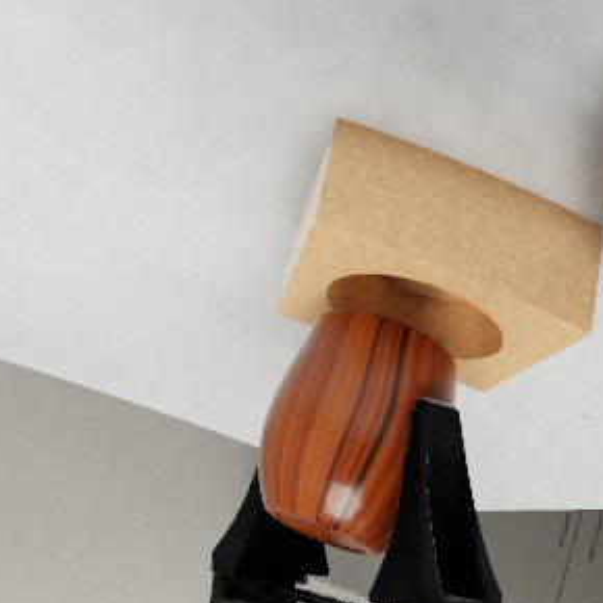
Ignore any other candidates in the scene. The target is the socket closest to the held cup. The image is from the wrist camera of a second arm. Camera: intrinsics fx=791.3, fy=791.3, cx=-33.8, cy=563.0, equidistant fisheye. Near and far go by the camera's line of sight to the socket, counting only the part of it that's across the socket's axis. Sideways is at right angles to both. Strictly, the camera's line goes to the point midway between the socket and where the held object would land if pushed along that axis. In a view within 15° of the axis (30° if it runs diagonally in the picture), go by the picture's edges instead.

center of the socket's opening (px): (414, 319)
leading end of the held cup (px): (386, 348)
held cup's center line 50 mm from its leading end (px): (349, 459)
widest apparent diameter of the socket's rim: 185 px
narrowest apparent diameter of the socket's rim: 68 px
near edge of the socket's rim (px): (423, 282)
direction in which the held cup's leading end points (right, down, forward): [0.39, -0.92, -0.06]
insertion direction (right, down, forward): [0.32, -0.94, -0.09]
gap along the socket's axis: 11 mm
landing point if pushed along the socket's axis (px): (392, 325)

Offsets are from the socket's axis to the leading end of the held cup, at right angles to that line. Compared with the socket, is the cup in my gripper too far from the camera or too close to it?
It's too far from the camera.

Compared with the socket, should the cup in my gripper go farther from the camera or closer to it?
It should go closer to the camera.

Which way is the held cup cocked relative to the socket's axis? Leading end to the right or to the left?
right

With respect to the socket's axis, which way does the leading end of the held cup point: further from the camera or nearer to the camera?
further
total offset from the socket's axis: 16 mm
